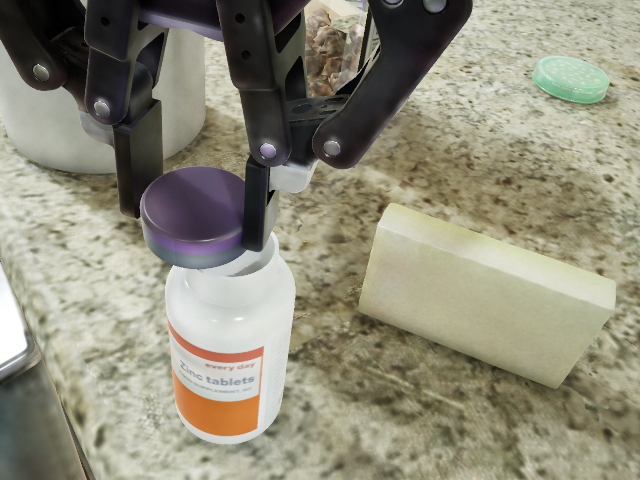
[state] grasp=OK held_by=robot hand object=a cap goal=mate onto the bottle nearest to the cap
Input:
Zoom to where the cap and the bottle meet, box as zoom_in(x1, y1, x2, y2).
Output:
zoom_in(70, 130, 310, 370)
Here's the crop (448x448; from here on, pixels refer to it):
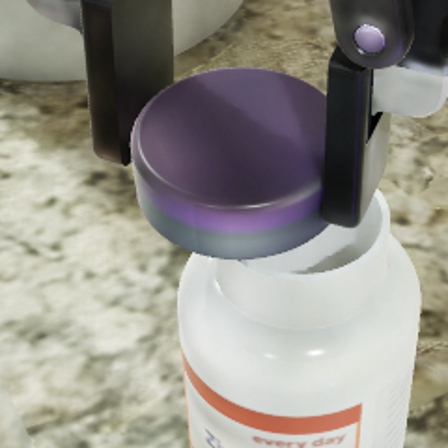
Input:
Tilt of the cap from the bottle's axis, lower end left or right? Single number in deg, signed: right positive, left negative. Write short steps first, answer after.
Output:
Lower end at [244, 184]
10 mm back along its center line: [241, 145]
If it were straight, that would be at [242, 144]
The difference has a component of 1.0 px left
At about 5.5 px/mm, that's 1.0 / 5.5 = 0.2 mm
Its top leans asin(0.2 / 10) = 1° that way, so its lower end points right
Answer: 1
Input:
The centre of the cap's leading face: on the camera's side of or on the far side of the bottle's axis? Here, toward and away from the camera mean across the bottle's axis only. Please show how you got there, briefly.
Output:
Lower end at [244, 184], bottle at [302, 215]
Gap along the axis ≈ 4.7 mm
Pushed straight on, it lands at [244, 201]
Its miss has a component of 14.2 px away from the camera
Scale that way ≈ 3.56 px/mm
Offset = 14.2 / 3.56 = 4.0 mm
Answer: far side
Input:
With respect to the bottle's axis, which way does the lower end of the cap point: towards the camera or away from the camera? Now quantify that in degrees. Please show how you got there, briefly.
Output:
Lower end at [244, 184]
10 mm back along its center line: [241, 145]
If it were straight, that would be at [242, 144]
The difference has a component of 1.5 px towards the camera
At about 3.5 px/mm, that's 1.5 / 3.5 = 0.4 mm
Its top leans asin(0.4 / 10) = 2° that way, so its lower end points away from the camera
Answer: 2 degrees away
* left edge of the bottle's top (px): [211, 216]
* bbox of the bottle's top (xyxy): [212, 158, 389, 280]
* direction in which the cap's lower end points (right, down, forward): [-0.10, 0.69, 0.71]
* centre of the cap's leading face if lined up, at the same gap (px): [303, 198]
